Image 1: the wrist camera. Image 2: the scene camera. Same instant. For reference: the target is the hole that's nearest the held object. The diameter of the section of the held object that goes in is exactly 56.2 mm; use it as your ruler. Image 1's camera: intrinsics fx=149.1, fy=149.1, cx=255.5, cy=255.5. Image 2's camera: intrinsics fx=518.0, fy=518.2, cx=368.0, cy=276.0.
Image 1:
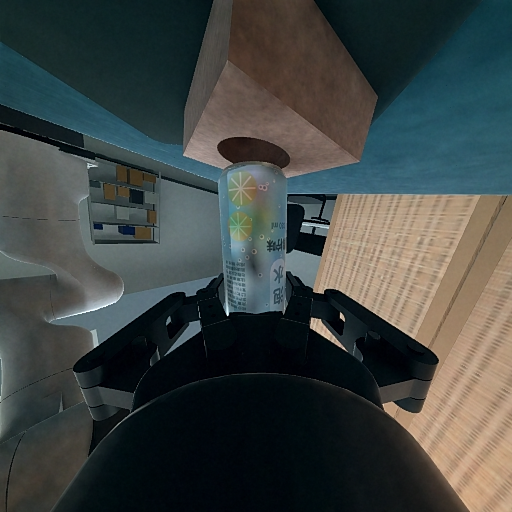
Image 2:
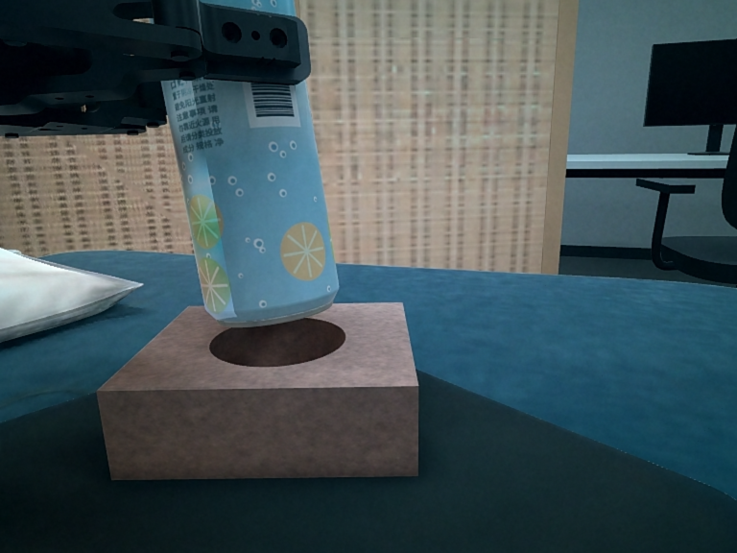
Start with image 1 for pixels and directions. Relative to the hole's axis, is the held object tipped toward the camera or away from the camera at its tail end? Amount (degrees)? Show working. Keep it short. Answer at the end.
If it were straight, the held object would be seen about 75° from end-on
It's seen about 72° from end-on
Its tail end leans 75 - 72 = 3° toward the camera, so its leading end points away from the camera
Final answer: toward, 3 degrees
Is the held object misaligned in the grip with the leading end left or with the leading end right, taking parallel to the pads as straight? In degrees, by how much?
0 degrees
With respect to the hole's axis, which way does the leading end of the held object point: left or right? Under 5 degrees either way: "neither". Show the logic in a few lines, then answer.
Leading end at (252, 173)
50 mm back along its center line: (253, 236)
If it were straight, that would be at (244, 235)
The difference has a component of 9.1 px right
At about 1.14 px/mm, that's 9.1 / 1.14 = 8.0 mm
Its tail end leans asin(8.0 / 50) = 9° that way, so its leading end points left
Final answer: left
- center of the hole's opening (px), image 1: (254, 157)
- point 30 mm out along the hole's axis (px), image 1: (248, 197)
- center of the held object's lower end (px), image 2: (276, 313)
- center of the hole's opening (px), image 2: (278, 339)
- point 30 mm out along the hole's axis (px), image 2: (274, 271)
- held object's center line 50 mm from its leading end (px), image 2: (256, 194)
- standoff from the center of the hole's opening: 11.7 mm
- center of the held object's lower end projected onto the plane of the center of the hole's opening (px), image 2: (278, 338)
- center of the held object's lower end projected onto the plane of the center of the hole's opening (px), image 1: (254, 157)
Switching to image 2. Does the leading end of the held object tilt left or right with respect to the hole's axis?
right
